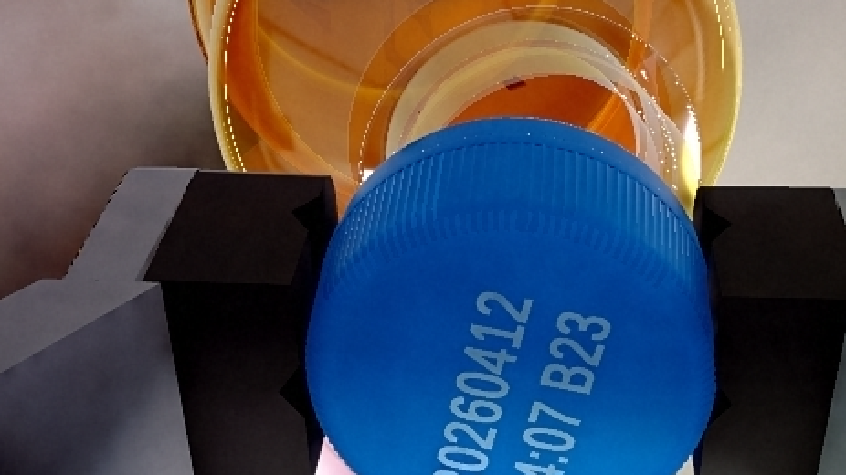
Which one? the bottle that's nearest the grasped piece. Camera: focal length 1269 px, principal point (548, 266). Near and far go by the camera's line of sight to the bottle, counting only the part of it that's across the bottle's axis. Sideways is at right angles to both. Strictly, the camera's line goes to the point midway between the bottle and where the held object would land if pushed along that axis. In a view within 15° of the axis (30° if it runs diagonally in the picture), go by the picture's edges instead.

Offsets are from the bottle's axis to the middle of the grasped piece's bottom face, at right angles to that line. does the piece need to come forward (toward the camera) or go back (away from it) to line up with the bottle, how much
back, 2 mm
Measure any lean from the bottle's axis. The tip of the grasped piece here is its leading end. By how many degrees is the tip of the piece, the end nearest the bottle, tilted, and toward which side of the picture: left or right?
14° to the right
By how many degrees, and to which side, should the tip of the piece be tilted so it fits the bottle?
14° to the left
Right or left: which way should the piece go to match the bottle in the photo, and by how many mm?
Right, 5 mm
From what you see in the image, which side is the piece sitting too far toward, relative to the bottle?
The left
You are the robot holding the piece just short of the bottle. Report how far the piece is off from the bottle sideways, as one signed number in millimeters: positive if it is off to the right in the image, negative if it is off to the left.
-5 mm
